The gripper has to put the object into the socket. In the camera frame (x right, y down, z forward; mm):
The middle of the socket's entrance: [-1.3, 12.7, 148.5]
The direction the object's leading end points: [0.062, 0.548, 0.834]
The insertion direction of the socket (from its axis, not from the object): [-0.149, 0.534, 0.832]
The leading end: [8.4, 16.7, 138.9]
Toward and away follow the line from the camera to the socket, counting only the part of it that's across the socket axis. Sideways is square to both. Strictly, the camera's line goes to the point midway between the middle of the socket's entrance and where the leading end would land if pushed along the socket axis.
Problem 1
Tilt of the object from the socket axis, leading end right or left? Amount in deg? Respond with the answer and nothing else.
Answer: right, 12°
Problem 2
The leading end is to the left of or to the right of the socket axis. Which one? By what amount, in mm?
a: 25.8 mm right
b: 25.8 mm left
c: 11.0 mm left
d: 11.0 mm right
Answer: d
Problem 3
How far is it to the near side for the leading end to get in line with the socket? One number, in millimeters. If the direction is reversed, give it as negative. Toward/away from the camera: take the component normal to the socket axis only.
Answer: -5.2
